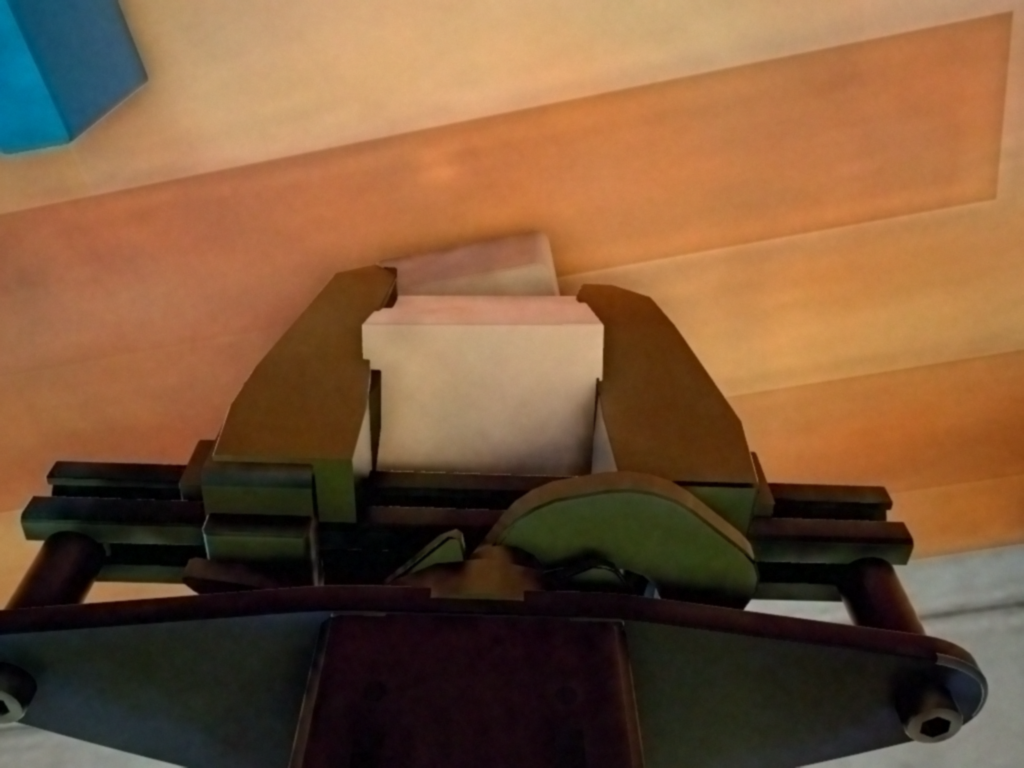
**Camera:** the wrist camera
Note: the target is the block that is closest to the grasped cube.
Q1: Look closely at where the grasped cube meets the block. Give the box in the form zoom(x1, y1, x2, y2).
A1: zoom(200, 100, 730, 630)
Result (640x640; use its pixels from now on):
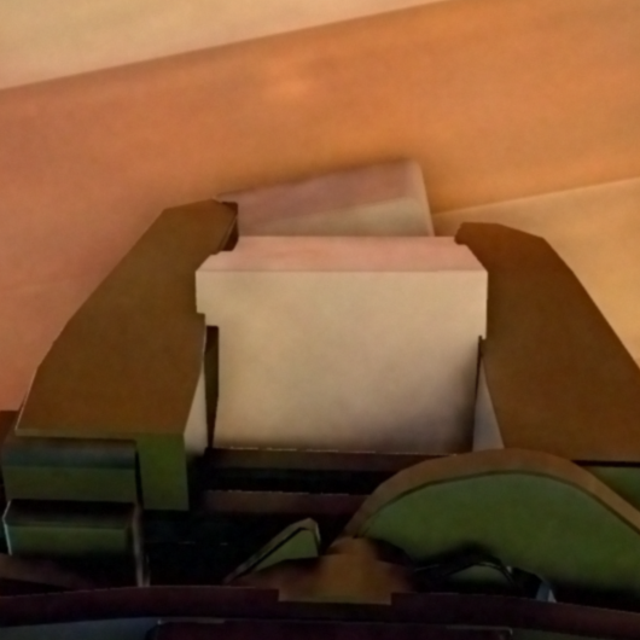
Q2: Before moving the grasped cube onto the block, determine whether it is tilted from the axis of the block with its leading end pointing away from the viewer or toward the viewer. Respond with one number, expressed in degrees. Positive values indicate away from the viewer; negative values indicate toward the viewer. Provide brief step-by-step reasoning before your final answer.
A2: If it were straight, the grasped cube would be seen about 34° from end-on
It's seen about 13° from end-on
Its tail end leans 34 - 13 = 21° toward the viewer, so its leading end points away from the viewer
So: 21
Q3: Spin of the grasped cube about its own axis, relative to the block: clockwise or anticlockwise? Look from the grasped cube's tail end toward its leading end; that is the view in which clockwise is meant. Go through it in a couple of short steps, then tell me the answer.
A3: Across its leading end, its midline runs from [229, 347] to [458, 347]
Matched to the block, that would run from [232, 370] to [455, 323]
So it's rolled about 12° clockwise
So: Clockwise
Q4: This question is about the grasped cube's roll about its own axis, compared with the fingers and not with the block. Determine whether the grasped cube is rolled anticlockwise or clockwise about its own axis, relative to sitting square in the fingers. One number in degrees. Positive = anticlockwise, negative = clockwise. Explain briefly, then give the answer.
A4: Across its leading end, its midline runs from [229, 347] to [458, 347]
Square in the fingers, that would run from [229, 343] to [457, 350]
So it's rolled about 2° anticlockwise
So: 2
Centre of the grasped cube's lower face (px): [343, 347]
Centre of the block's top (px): [330, 315]
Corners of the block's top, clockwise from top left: [190, 240], [421, 197], [459, 384], [250, 418]
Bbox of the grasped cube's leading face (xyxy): [226, 235, 460, 453]
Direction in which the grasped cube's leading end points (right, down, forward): [-0.02, -0.21, 0.98]
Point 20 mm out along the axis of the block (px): [323, 404]
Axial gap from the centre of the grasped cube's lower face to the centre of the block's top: 7.3 mm
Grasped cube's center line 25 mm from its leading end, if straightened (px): [336, 472]
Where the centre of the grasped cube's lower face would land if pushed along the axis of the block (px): [345, 317]
